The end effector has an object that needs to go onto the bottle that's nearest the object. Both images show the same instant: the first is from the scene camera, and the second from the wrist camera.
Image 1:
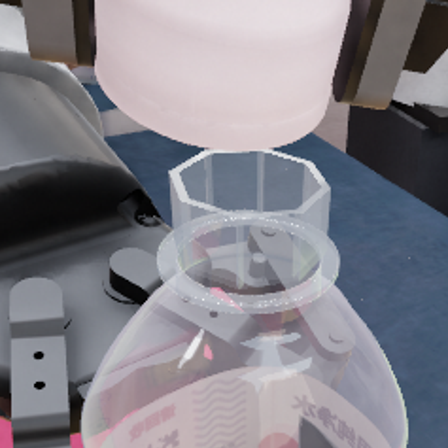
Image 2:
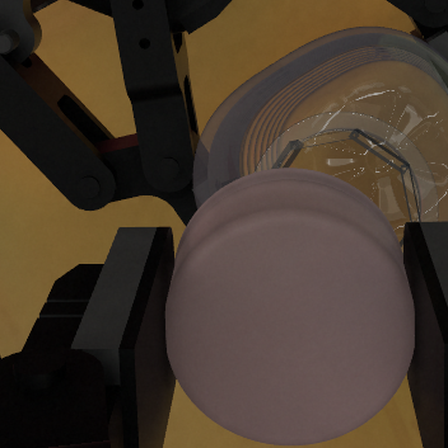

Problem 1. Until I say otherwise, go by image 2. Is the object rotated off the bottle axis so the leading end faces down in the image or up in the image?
up
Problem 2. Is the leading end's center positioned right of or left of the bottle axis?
left
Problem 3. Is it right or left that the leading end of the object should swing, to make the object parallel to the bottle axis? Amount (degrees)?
7° right
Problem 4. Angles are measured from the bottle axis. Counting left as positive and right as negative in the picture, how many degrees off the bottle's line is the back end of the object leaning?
-7°
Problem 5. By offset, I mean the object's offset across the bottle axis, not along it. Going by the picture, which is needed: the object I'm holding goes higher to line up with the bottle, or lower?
higher
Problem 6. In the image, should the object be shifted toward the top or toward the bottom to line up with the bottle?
Toward the top
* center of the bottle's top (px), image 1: (251, 179)
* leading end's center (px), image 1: (216, 76)
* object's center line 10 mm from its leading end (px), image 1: (224, 12)
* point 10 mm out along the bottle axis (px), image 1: (250, 123)
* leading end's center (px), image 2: (289, 278)
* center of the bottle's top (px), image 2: (336, 214)
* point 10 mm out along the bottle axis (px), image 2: (331, 219)
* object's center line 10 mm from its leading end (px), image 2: (289, 309)
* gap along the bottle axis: 20 mm
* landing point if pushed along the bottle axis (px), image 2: (304, 261)
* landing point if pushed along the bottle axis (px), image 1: (221, 200)
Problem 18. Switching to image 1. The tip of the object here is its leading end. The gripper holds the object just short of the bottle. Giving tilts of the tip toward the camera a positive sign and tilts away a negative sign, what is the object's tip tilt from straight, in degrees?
-16°
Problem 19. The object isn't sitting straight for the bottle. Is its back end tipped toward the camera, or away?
Toward
